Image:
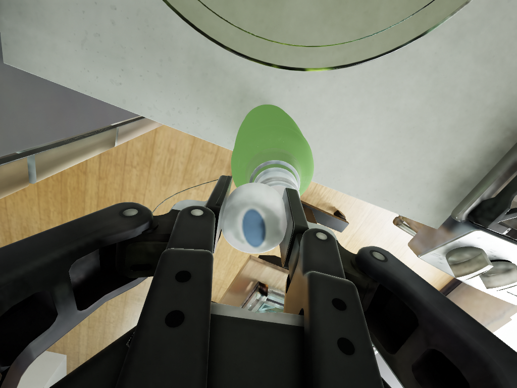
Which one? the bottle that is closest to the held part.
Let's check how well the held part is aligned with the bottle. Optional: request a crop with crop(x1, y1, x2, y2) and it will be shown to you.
crop(170, 130, 330, 290)
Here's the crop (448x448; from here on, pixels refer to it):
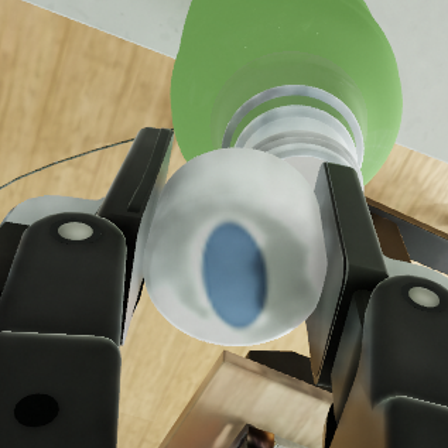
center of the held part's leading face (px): (237, 222)
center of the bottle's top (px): (299, 205)
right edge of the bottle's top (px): (364, 203)
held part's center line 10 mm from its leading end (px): (236, 253)
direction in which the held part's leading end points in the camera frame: [0.02, -0.44, 0.90]
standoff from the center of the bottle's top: 13.2 mm
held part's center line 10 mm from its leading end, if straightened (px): (236, 254)
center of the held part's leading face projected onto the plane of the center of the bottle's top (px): (239, 188)
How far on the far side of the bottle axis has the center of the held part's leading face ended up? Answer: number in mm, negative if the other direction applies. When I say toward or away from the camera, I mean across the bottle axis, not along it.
-4.5
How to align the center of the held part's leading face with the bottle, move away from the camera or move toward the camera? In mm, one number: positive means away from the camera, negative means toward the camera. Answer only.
4.5
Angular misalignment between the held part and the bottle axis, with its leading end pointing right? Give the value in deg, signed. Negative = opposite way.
0
